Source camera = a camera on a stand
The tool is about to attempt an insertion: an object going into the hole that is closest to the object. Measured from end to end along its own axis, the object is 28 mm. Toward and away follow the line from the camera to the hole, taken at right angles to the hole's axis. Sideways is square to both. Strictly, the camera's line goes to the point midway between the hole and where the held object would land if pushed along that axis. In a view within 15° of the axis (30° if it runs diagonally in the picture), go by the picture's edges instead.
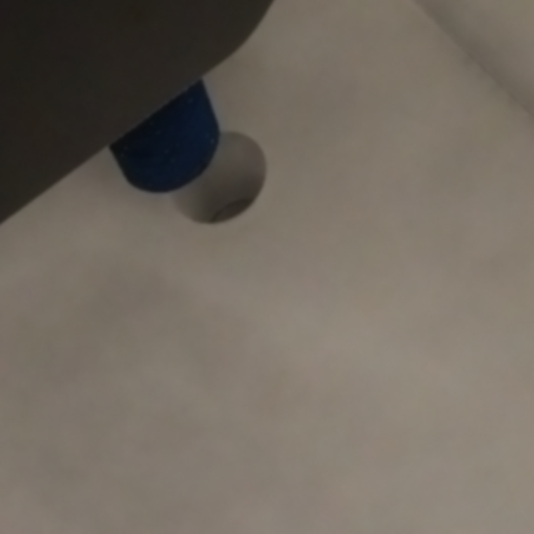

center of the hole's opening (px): x=216, y=176
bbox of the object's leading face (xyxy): [118, 98, 220, 193]

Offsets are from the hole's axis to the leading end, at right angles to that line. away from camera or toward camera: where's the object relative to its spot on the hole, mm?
toward camera, 5.1 mm
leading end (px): x=168, y=145
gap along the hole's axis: 16.2 mm
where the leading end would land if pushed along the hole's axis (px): x=213, y=233
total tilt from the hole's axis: 2 degrees
